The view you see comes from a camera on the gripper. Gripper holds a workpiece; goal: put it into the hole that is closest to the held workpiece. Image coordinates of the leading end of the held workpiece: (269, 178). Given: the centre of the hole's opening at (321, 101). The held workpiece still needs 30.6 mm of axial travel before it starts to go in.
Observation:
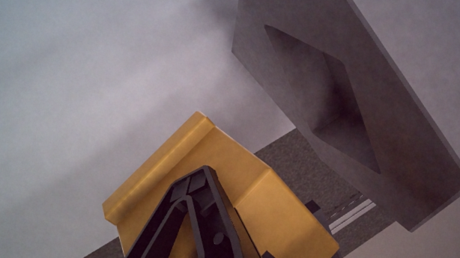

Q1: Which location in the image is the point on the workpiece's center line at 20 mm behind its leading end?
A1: (228, 222)

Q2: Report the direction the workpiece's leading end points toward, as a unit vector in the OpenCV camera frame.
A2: [0.70, -0.71, 0.12]

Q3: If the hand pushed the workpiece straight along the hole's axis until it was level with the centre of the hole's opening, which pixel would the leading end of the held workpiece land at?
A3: (342, 127)

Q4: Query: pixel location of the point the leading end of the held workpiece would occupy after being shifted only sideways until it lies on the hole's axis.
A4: (249, 149)

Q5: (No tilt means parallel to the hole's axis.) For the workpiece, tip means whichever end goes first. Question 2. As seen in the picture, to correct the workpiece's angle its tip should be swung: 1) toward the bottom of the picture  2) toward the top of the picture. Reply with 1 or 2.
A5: 1

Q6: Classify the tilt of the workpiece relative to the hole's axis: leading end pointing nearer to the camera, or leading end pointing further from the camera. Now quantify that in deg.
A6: 0°

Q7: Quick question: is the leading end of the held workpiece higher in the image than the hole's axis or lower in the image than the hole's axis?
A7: lower

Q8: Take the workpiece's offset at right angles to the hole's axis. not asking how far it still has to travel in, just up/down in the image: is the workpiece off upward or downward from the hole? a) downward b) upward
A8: a

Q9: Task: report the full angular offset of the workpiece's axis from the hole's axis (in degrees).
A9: 12
